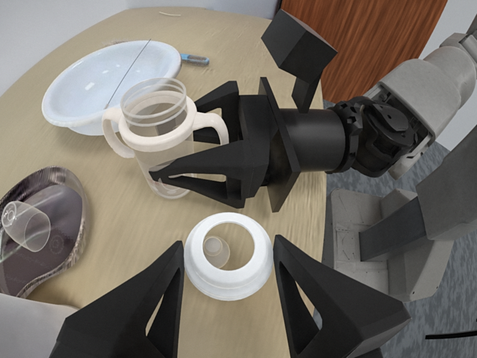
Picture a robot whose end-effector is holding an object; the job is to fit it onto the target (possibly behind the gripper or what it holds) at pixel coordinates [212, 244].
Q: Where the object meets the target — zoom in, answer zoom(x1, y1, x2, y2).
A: zoom(170, 210, 300, 340)
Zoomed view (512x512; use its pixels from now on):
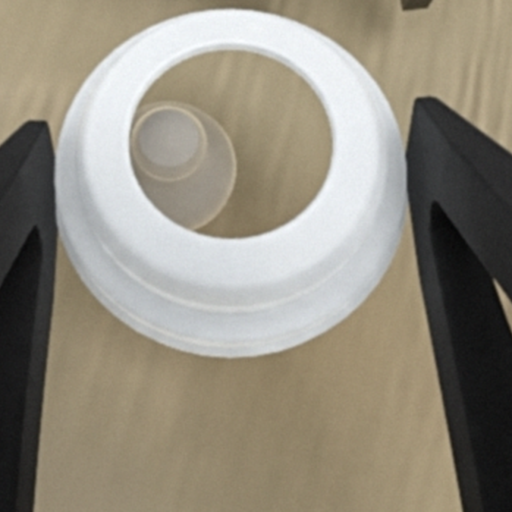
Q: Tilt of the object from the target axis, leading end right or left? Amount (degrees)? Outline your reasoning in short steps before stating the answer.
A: Leading end at x=230, y=184
20 mm back along its center line: x=231, y=146
If it were straight, that would be at x=242, y=156
The difference has a component of 10.8 px left
At about 8.06 px/mm, that's 10.8 / 8.06 = 1.3 mm
Its tail end leans asin(1.3 / 20) = 4° that way, so its leading end points right
Answer: Right, 4°
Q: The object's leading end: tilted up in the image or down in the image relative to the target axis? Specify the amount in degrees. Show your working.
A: Leading end at x=230, y=184
20 mm back along its center line: x=231, y=146
If it were straight, that would be at x=242, y=156
The difference has a component of 10.2 px up in the image
At about 7.75 px/mm, that's 10.2 / 7.75 = 1.3 mm
Its tail end leans asin(1.3 / 20) = 4° that way, so its leading end points down in the image
Answer: Down, 4°
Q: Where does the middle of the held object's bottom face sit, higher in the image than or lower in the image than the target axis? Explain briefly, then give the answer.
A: Leading end at x=230, y=184, target at x=168, y=136
Gap along the axis ≈ 7.7 mm
Pushed straight on, it lands at x=227, y=192
Its miss has a component of 53.6 px down in the image
Scale that way ≈ 6.14 px/mm
Offset = 53.6 / 6.14 = 8.7 mm
Answer: Lower
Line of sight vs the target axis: 13°
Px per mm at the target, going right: 6.3
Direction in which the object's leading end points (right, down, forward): [-0.05, 0.58, 0.81]
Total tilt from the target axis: 5°
